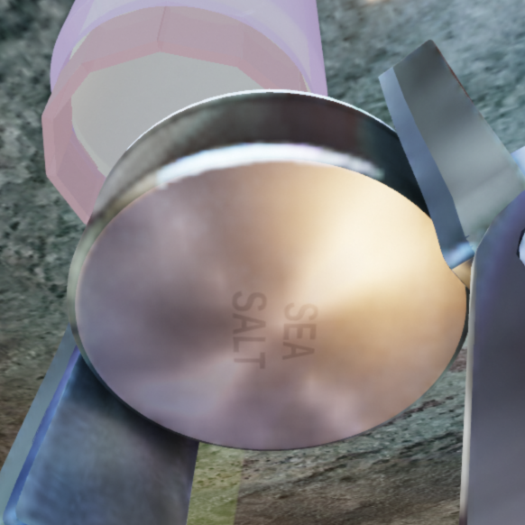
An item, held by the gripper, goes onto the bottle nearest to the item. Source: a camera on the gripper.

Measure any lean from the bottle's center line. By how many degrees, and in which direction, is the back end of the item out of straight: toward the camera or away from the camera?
10.6°, toward the camera

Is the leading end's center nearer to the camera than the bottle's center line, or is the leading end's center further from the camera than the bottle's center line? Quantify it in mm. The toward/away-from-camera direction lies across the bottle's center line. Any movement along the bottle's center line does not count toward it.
0 mm
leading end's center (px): (274, 256)
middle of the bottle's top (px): (184, 169)
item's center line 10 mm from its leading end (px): (274, 307)
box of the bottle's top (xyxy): [42, 44, 318, 260]
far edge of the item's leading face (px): (259, 376)
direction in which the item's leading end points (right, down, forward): [-0.05, -0.59, 0.80]
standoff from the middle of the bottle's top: 15 mm
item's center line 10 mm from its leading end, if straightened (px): (275, 318)
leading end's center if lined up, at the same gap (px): (172, 247)
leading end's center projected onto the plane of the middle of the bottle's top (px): (273, 179)
